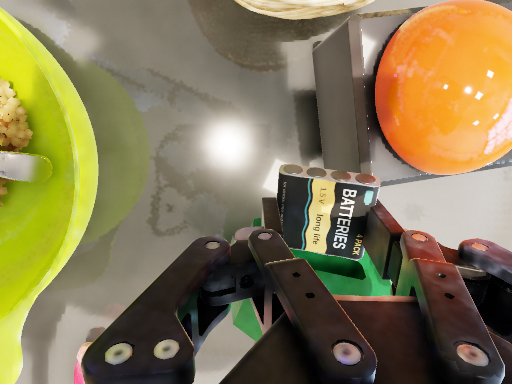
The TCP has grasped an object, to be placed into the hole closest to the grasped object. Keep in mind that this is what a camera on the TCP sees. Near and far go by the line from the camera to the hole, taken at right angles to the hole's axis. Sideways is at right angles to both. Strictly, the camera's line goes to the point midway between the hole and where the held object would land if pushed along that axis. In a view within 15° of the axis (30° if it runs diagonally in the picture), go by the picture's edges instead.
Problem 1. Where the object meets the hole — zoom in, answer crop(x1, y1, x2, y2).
crop(210, 110, 410, 310)
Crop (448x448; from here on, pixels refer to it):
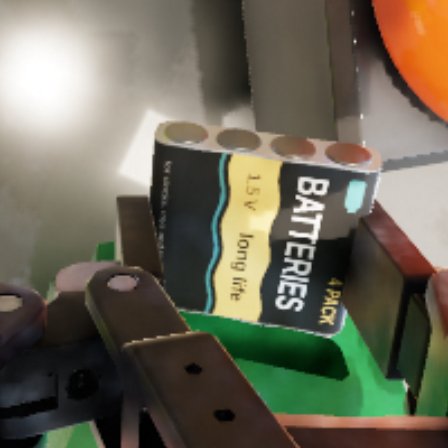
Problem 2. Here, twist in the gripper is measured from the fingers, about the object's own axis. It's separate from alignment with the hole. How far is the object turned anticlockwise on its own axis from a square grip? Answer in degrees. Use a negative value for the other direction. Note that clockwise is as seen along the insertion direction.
-14
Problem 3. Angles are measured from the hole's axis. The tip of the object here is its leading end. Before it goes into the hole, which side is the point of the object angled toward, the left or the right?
It's angled toward the right.
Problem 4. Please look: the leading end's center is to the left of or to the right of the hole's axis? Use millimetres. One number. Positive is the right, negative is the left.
-6.4
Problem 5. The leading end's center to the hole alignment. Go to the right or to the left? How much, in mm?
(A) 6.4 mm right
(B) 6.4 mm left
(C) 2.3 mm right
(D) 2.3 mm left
A
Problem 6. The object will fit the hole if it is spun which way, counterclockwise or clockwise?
counterclockwise
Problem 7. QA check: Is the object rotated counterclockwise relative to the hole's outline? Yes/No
No
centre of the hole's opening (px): (254, 340)
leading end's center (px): (240, 307)
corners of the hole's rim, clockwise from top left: (157, 298), (339, 339), (352, 383), (160, 341)
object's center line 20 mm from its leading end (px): (251, 236)
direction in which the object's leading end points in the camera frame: [-0.03, 0.86, 0.51]
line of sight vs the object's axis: 51 degrees
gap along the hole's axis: 7.3 mm
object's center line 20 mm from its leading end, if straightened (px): (275, 244)
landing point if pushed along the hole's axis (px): (228, 328)
